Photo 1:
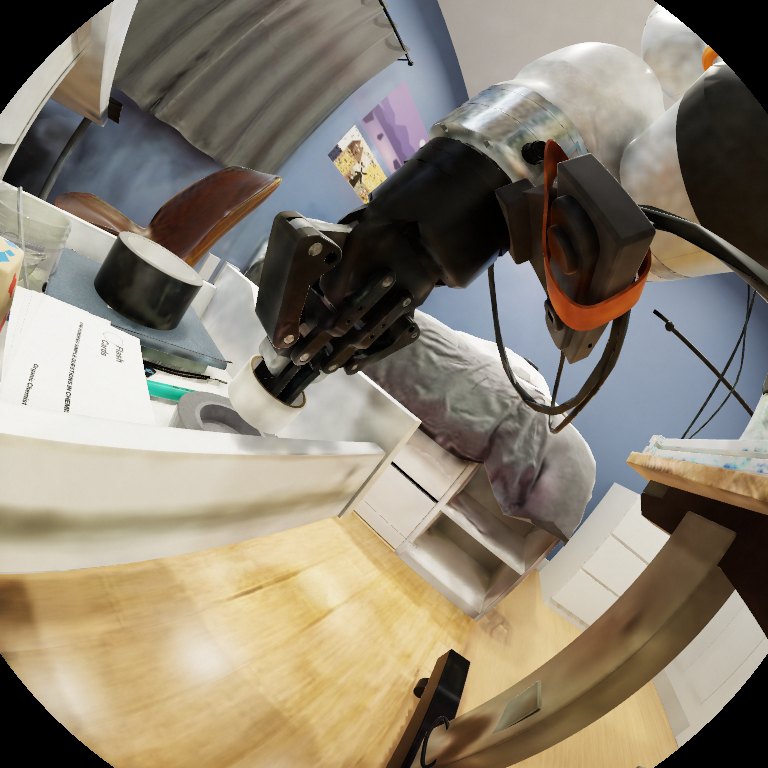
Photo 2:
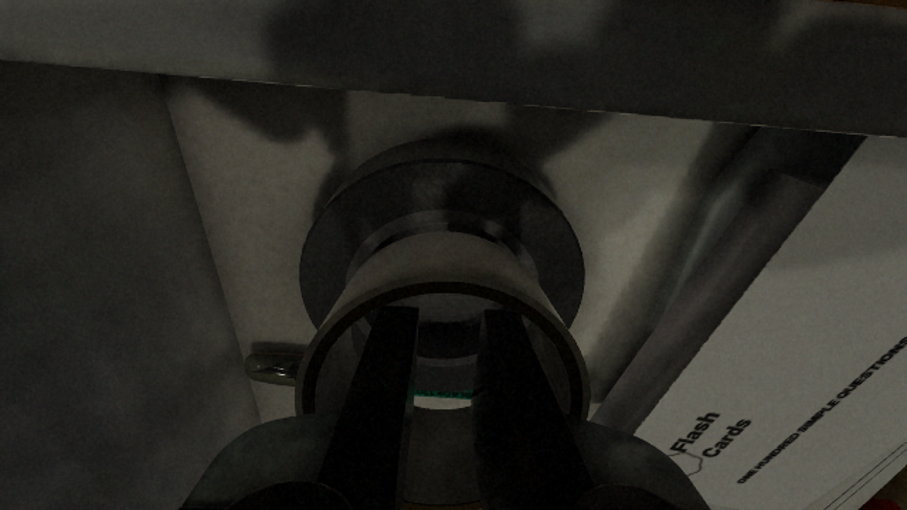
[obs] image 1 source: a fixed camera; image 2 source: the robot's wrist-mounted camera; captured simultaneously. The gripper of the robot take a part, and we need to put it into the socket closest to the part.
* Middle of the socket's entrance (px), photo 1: (231, 426)
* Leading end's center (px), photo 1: (257, 405)
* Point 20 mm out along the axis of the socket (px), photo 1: (245, 403)
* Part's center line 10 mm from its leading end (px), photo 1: (266, 395)
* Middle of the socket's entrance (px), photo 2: (442, 298)
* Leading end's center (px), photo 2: (443, 333)
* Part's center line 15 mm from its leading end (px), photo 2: (443, 378)
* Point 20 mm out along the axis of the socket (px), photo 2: (441, 349)
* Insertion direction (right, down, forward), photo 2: [-0.01, -0.51, 0.86]
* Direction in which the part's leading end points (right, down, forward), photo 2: [-0.03, -0.31, 0.95]
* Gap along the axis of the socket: 26.1 mm
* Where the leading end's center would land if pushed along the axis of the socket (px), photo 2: (445, 267)
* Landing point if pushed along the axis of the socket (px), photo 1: (239, 436)
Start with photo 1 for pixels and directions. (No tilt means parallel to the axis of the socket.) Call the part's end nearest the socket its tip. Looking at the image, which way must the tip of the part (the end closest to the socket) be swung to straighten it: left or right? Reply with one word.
right
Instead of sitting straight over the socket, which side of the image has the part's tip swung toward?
Left
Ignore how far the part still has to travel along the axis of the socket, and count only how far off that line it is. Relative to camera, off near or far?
Near
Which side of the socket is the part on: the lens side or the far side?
the lens side
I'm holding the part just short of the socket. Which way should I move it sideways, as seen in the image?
Left.
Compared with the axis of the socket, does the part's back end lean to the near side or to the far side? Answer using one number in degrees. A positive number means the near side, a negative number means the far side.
+9
